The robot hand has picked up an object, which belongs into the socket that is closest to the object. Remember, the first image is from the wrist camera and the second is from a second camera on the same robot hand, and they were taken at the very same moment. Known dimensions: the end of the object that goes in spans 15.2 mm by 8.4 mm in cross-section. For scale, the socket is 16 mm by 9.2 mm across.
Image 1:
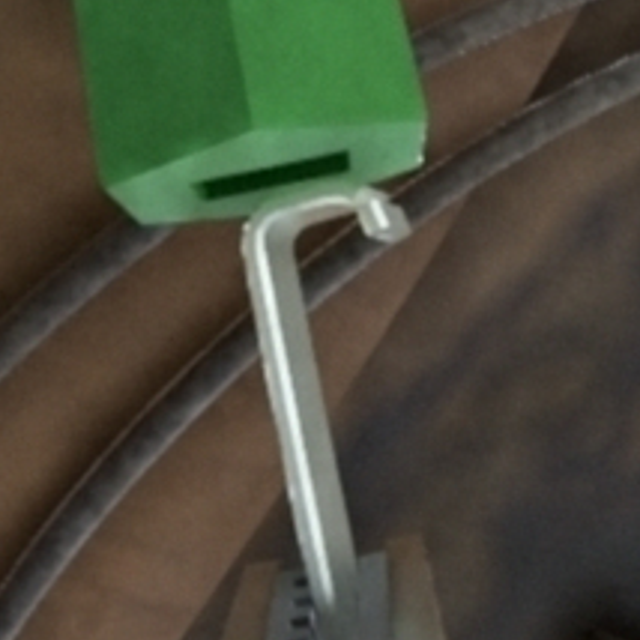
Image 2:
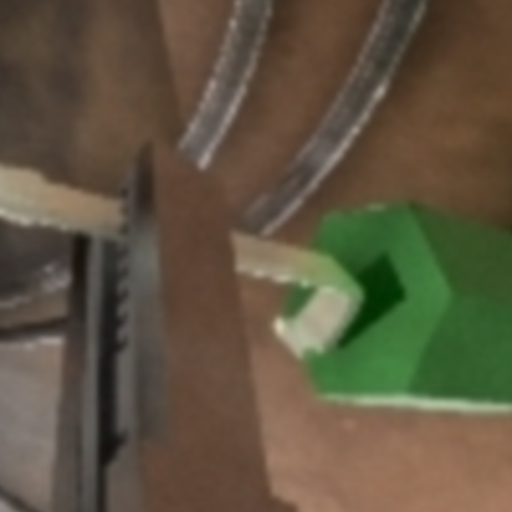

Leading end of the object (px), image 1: [317, 192]
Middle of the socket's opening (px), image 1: [272, 177]
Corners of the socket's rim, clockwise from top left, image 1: [187, 183], [349, 149], [351, 171], [201, 202]
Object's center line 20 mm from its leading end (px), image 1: [357, 387]
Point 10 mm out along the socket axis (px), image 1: [292, 273]
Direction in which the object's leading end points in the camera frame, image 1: [-0.19, -0.93, 0.32]
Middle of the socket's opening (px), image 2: [362, 301]
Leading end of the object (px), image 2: [335, 310]
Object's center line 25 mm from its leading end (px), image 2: [224, 288]
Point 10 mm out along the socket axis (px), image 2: [321, 293]
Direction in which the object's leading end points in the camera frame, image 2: [0.70, 0.26, 0.66]
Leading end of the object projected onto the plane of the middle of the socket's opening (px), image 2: [344, 312]
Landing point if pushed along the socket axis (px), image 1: [312, 170]
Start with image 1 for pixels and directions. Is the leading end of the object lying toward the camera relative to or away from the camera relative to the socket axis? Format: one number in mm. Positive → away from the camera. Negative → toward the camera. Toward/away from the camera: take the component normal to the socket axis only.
0.4
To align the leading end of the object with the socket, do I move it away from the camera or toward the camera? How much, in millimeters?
0.4 mm toward
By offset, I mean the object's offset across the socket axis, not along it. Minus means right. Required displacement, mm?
4.1 mm
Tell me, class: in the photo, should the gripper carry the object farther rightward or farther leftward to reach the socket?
It should carry it farther leftward.
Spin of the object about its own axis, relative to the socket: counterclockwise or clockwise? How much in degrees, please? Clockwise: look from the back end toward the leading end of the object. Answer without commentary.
20° counterclockwise
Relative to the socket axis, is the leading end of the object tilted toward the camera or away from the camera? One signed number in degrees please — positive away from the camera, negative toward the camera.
-1
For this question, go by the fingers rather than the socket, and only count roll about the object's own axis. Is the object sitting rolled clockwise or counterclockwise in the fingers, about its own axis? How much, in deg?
16° counterclockwise
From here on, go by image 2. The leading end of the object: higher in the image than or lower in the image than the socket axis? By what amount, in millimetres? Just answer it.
2.3 mm lower
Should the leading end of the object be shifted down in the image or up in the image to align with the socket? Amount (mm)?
2.3 mm up
